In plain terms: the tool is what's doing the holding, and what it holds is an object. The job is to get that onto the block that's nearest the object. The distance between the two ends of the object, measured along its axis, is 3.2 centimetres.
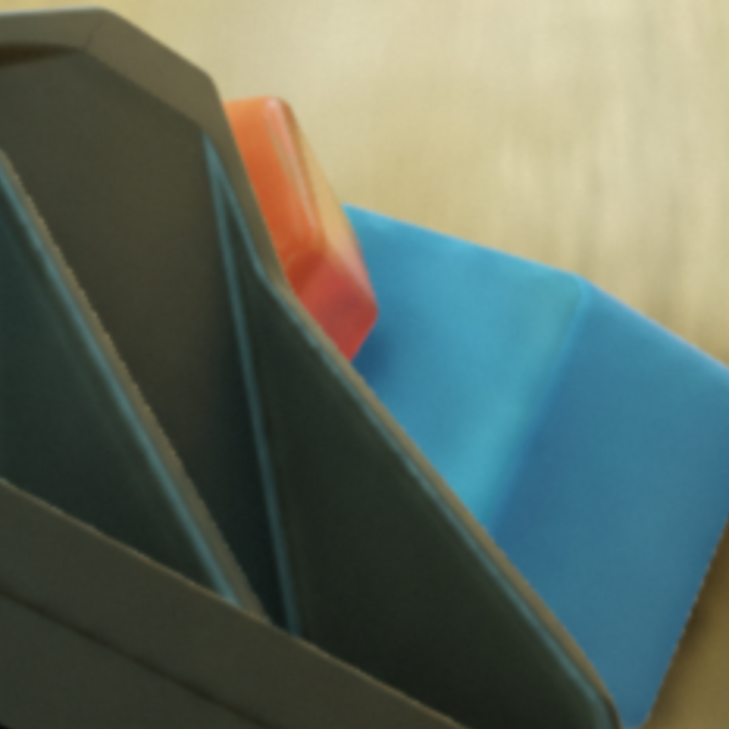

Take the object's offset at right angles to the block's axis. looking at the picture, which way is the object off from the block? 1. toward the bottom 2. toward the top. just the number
2
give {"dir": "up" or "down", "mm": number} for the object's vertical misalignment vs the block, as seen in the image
{"dir": "up", "mm": 4.0}
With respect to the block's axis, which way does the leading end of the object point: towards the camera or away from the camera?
Towards
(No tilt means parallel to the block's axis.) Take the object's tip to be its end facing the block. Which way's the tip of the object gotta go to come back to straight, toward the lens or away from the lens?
Away
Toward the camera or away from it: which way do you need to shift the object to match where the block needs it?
Toward
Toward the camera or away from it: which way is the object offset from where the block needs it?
Away
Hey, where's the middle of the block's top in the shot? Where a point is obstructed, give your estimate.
[369, 404]
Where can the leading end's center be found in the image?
[310, 319]
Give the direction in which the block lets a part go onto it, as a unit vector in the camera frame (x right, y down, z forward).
[0.70, 0.43, 0.58]
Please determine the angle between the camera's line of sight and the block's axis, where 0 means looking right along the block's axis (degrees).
40
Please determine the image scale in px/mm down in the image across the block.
12.7
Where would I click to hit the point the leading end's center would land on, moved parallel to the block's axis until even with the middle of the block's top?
[323, 326]
